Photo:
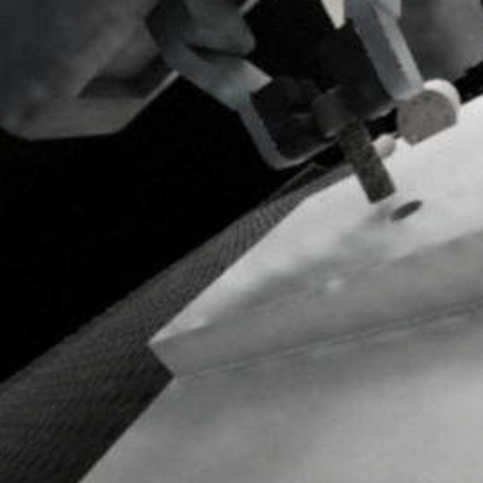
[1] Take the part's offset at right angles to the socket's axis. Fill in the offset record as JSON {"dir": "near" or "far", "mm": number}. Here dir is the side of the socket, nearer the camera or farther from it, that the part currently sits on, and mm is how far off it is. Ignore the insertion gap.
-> {"dir": "far", "mm": 11}

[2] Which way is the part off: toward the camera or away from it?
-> Away from the camera, 11 mm.

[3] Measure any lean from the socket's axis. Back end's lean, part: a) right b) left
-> a

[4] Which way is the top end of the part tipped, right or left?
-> It's tipped right.

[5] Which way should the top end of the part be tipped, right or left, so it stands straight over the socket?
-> It should be tipped left.

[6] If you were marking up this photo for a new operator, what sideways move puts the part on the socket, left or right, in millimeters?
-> Right, 3 mm

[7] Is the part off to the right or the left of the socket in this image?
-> The left

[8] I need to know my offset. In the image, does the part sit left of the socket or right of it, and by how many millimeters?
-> Left of it, 3 mm

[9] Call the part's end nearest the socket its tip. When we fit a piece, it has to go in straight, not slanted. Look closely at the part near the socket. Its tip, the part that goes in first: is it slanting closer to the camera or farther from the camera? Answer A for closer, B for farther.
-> A
